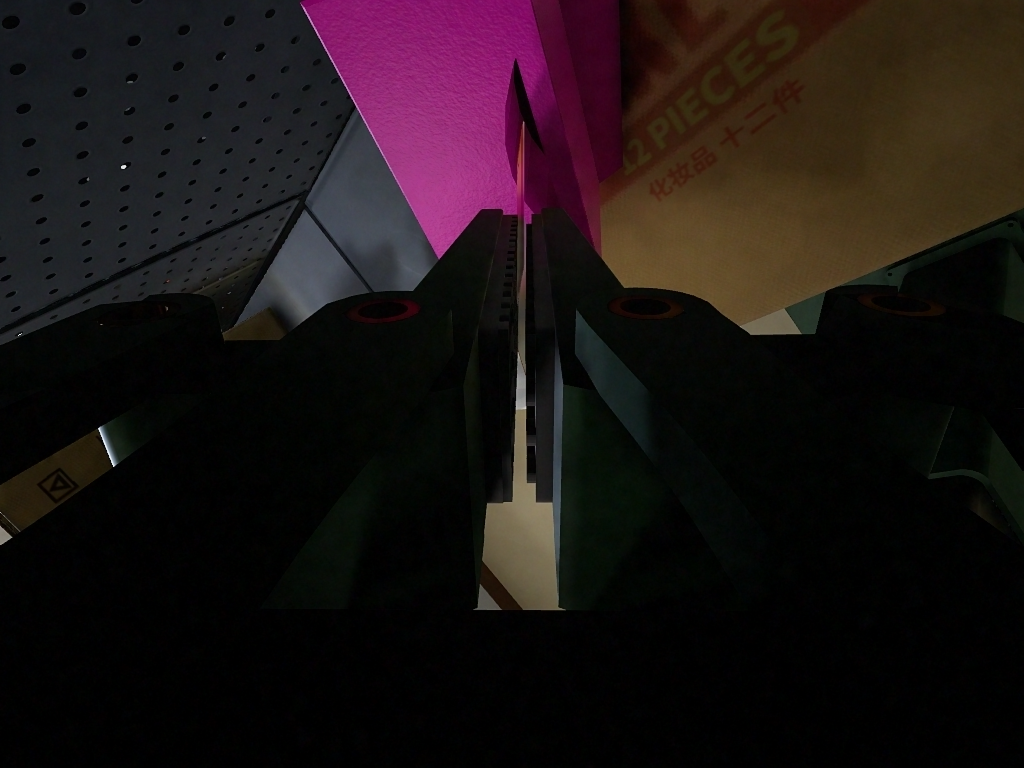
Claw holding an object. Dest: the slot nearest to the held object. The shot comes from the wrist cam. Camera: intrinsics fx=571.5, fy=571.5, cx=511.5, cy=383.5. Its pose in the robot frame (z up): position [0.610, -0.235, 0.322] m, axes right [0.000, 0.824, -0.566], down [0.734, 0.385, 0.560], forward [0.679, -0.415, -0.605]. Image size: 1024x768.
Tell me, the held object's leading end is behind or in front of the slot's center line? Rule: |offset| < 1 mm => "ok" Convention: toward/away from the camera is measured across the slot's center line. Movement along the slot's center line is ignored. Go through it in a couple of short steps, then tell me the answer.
Leading end at (538, 218), slot at (530, 171)
Gap along the axis ≈ 6.1 mm
Pushed straight in, it lands at (539, 203)
Its miss has a component of 30.9 px away from the viewer
Scale that way ≈ 3.35 px/mm
Offset = 30.9 / 3.35 = 9.2 mm
Final answer: Behind

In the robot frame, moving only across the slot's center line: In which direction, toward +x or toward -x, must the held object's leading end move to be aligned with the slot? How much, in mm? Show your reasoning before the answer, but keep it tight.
Move to the right ≈ -3.1 mm, along [0.04, 0.86, -0.51]
Move away from the viewer ≈ -9.2 mm, along [0.98, -0.14, -0.15]
x: -3.1 × 0.04 + -9.2 × 0.98 = -9.1 mm
Final answer: 9.1 mm -x

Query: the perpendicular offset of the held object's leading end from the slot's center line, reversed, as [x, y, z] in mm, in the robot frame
[-9.2, -1.4, 3.0]

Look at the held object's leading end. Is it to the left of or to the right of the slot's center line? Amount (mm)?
3.1 mm right

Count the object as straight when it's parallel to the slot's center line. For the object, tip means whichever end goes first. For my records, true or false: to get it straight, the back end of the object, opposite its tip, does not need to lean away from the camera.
False

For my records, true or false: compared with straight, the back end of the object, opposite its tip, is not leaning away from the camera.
True

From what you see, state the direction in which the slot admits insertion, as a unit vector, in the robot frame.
[-0.20, -0.50, -0.84]

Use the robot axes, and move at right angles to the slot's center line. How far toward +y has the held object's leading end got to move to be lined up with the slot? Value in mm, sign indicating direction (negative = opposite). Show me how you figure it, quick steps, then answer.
Move to the right ≈ -3.1 mm, along [0.04, 0.86, -0.51]
Move away from the viewer ≈ -9.2 mm, along [0.98, -0.14, -0.15]
y: -3.1 × 0.86 + -9.2 × -0.14 = -1.4 mm
Final answer: -1.4
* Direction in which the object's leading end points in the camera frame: [0.01, -0.77, 0.63]
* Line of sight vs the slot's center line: 34°
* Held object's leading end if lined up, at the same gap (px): (528, 186)
